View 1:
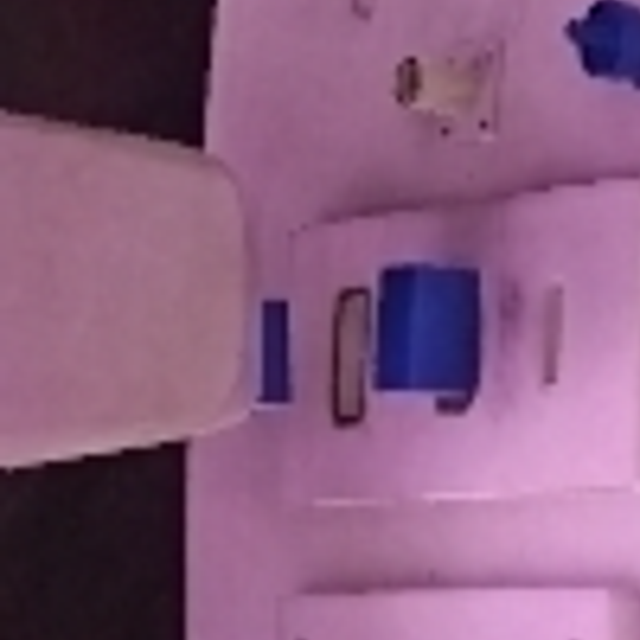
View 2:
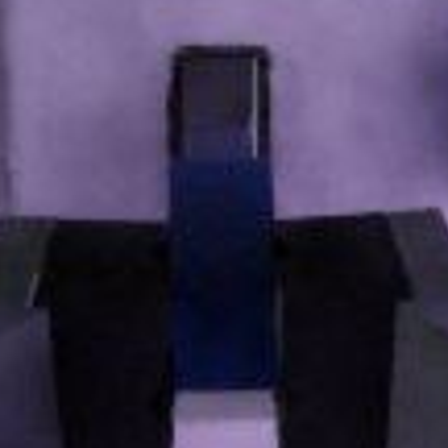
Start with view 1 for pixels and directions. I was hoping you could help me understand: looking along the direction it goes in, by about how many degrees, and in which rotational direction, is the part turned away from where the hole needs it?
2.6° counterclockwise

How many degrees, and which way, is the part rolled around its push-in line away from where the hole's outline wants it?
2.6° counterclockwise.

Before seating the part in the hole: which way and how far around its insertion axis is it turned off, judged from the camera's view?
counterclockwise 2.6°
